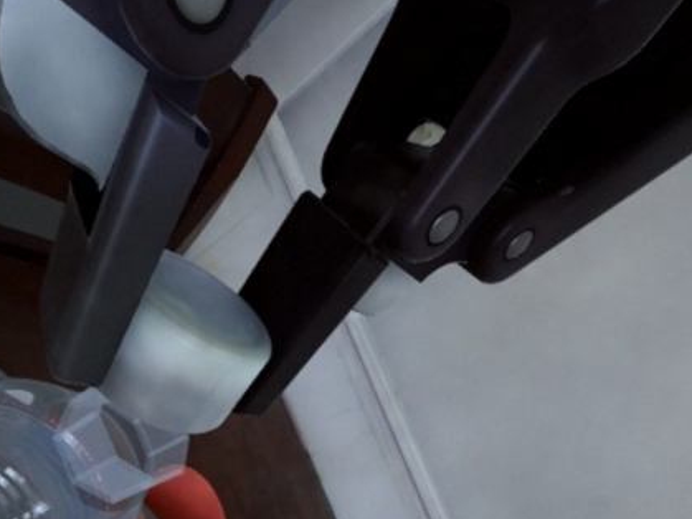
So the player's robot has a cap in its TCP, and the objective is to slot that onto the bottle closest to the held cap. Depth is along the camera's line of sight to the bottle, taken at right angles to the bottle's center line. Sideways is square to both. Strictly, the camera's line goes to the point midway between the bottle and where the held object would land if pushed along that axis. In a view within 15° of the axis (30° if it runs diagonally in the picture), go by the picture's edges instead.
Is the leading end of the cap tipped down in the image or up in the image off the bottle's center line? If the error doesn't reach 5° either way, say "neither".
Down
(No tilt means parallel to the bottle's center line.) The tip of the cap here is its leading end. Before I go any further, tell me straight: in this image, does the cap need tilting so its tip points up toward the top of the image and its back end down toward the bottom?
Yes
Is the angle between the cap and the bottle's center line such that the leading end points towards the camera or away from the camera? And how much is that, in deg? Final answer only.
0°
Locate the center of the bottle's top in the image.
[146, 426]
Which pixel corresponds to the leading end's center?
[157, 373]
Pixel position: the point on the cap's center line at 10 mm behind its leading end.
[182, 330]
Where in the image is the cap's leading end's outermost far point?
[194, 354]
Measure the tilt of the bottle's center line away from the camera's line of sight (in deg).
49
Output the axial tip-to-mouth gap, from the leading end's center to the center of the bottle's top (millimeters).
9.3
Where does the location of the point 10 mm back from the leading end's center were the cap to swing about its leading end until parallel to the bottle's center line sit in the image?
[197, 347]
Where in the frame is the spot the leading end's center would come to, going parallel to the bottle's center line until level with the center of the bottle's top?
[125, 394]
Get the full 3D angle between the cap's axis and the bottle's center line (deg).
21
